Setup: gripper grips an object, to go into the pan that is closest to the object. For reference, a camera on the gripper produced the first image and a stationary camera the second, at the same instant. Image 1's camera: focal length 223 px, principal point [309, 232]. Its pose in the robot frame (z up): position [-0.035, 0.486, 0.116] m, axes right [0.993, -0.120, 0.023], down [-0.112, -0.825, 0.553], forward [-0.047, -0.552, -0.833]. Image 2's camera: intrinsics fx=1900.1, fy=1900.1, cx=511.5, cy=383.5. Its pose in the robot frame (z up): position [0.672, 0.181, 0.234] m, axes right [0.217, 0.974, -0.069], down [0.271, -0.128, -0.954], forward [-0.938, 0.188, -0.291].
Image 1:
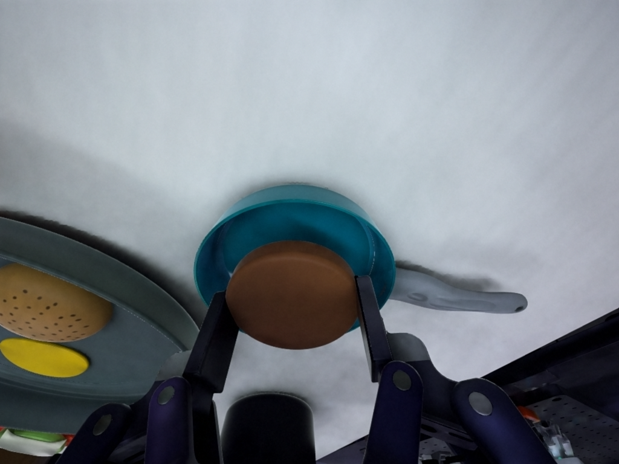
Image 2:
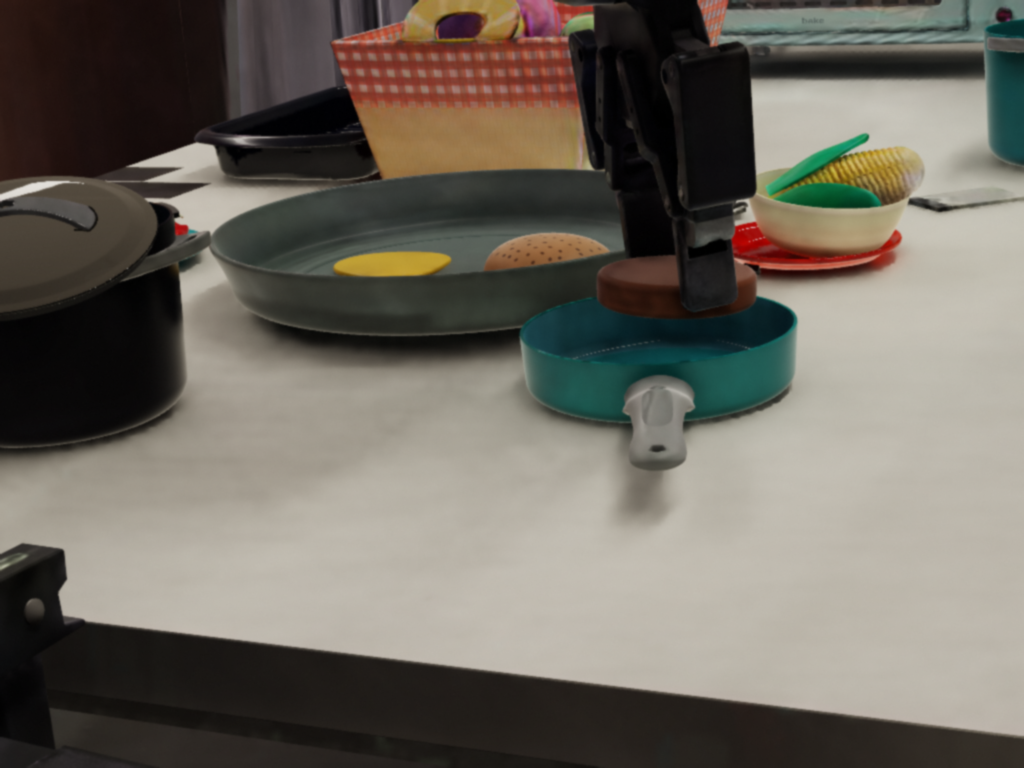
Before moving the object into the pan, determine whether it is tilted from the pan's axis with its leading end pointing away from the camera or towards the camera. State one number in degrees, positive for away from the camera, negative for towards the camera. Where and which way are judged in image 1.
3

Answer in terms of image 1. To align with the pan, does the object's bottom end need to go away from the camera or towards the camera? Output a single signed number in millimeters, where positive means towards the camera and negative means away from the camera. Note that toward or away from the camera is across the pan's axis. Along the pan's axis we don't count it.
-8

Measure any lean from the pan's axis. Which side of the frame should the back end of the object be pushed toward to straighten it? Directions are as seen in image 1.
Right
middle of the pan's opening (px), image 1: [296, 288]
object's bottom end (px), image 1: [294, 290]
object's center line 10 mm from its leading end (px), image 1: [293, 305]
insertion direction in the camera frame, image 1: [-0.02, -0.55, 0.83]
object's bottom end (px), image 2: [676, 302]
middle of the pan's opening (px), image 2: [657, 324]
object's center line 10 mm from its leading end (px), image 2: [676, 278]
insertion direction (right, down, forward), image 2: [0.07, 0.95, 0.29]
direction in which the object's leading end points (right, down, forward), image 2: [0.01, 0.96, 0.26]
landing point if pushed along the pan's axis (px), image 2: [676, 322]
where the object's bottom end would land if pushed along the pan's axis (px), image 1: [295, 278]
